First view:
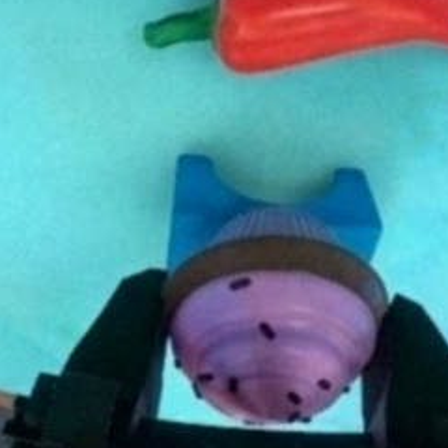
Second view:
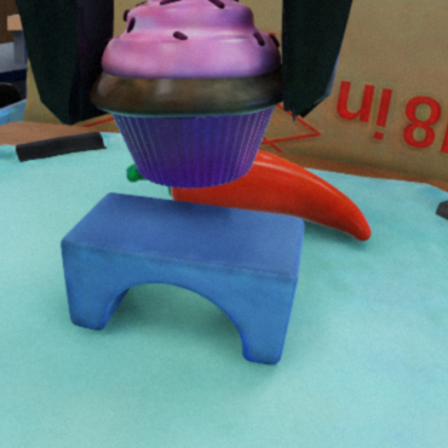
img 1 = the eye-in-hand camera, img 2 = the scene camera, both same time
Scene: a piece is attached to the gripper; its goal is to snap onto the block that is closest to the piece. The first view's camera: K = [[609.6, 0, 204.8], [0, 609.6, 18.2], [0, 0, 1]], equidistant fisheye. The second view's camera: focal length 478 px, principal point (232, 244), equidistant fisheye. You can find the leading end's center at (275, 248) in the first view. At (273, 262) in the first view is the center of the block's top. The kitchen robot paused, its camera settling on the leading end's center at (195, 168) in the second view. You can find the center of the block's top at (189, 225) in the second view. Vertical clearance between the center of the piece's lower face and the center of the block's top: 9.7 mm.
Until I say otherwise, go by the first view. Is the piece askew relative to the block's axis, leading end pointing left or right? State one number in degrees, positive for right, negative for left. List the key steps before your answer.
Leading end at (275, 248)
50 mm back along its center line: (269, 417)
If it were straight, that would be at (289, 416)
The difference has a component of 19.1 px left
At about 5.13 px/mm, that's 19.1 / 5.13 = 3.7 mm
Its tail end leans asin(3.7 / 50) = 4° that way, so its leading end points right
Answer: +4

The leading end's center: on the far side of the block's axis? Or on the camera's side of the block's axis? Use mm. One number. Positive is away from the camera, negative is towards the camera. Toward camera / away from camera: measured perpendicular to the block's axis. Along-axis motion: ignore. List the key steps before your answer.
The first view: leading end at (275, 248), block at (273, 262)
The second view: leading end at (195, 168), block at (189, 225)
Let g be the gap along the axis, d the offset away from the first view's camera, and s the offset to the right in the first view
s ≈ 0.8 mm
In the first view it looks -3.4 mm out along the axis: 0.71 g + 0.7 d = -3.4
In the second view it looks 15.5 mm out along the axis: 0.88 g - 0.47 d - 0.01 s = 15.5
Solving: g = 9.7 mm, d = -14.7 mm
Answer: -14.7
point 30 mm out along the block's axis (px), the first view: (280, 345)
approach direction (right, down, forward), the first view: [0.03, -0.38, 0.92]
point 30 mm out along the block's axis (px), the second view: (193, 109)
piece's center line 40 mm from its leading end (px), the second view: (190, 19)
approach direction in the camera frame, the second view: [-0.07, 0.86, 0.51]
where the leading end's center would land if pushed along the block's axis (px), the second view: (193, 200)
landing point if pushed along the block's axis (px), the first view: (273, 224)
